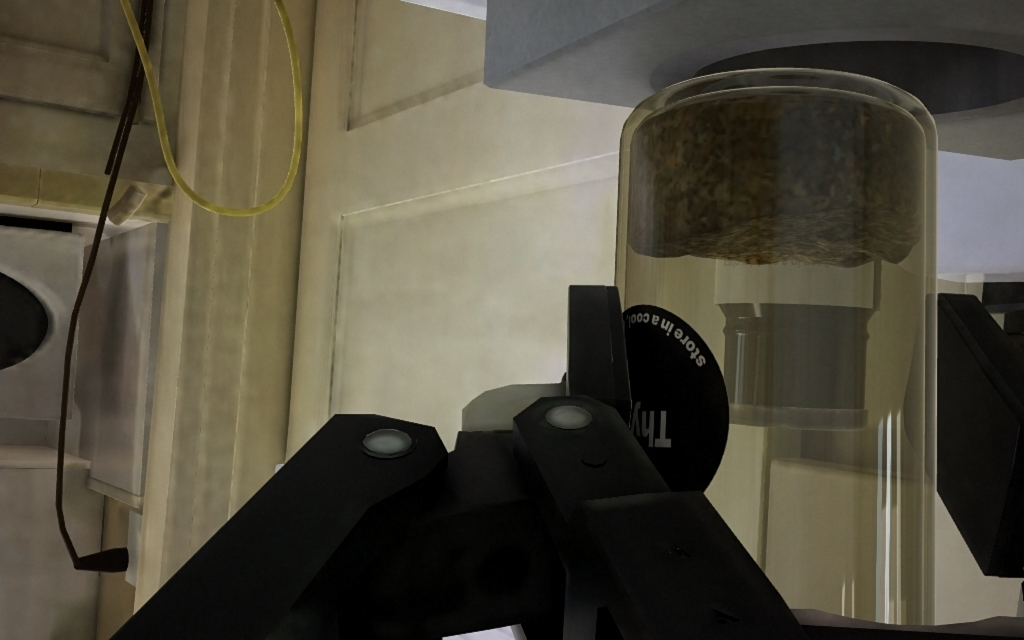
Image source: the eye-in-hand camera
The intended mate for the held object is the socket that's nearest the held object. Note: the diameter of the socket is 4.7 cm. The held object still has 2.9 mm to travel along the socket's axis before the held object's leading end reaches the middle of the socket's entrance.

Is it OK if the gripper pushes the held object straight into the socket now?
Not yet. Tilt the held object's rear end 6° farther from the camera, pivoting on its leading end. Move the held object 11.7 mm right and 2.2 mm closer to the camera. Then guide it straight in.
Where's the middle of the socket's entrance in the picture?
(863, 84)
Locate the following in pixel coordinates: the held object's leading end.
(775, 109)
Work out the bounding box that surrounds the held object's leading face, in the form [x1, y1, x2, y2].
[632, 60, 925, 147]
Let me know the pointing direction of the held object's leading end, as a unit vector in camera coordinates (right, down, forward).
[0.05, -0.99, 0.13]
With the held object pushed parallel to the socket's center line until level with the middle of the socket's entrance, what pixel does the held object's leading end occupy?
(776, 89)
